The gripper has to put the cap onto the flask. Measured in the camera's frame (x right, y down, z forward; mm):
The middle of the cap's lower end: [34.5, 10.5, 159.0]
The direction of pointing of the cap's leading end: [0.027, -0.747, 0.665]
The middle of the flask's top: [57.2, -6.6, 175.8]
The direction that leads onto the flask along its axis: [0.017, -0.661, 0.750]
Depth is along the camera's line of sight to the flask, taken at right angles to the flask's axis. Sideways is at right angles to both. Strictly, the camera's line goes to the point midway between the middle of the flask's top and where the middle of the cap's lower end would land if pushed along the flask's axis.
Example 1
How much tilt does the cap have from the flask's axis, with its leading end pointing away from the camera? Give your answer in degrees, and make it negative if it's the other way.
-6

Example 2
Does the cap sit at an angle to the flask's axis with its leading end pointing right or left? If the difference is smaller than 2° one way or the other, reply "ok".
Right

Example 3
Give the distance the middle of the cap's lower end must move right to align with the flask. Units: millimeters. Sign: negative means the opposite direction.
21.4
